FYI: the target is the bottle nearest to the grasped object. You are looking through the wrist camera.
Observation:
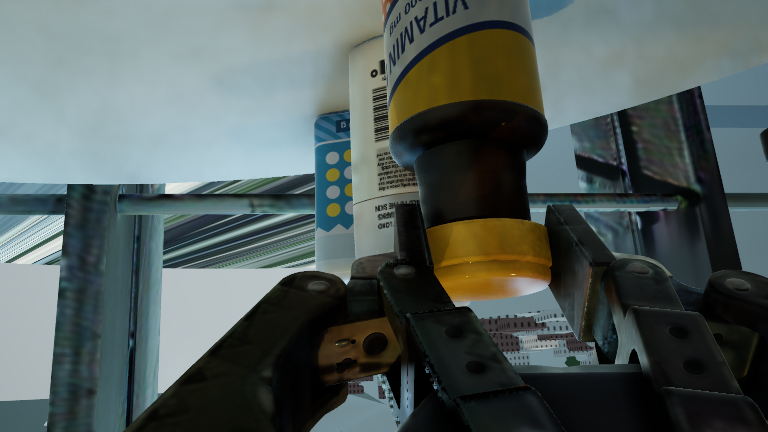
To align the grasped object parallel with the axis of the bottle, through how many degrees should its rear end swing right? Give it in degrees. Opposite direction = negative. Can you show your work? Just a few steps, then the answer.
Leading end at (477, 238)
10 mm back along its center line: (481, 272)
If it were straight, that would be at (481, 272)
The difference has a component of 0.1 px left
At about 3.52 px/mm, that's 0.1 / 3.52 = 0.0 mm
Its rear end leans asin(0.0 / 10) = 0° that way
=> 0
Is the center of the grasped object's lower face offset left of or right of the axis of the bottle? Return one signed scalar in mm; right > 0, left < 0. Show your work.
Leading end at (477, 238), bottle at (476, 230)
Gap along the axis ≈ 2.3 mm
Pushed straight on, it lands at (477, 231)
Its miss has a component of 0.7 px right
Scale that way ≈ 3.46 px/mm
Offset = 0.7 / 3.46 = 0.2 mm
=> 0.2
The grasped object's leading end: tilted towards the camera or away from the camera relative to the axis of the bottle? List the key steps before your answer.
If it were straight, the grasped object would be seen about 77° from end-on
It's seen about 75° from end-on
Its rear end leans 77 - 75 = 2° towards the camera, so its leading end points away from the camera
=> away
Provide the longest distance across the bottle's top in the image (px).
110 px
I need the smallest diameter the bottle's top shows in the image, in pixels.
25 px
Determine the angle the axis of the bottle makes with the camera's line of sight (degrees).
76°
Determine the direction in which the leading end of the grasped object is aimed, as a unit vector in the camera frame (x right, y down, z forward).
[-0.04, -0.95, 0.30]
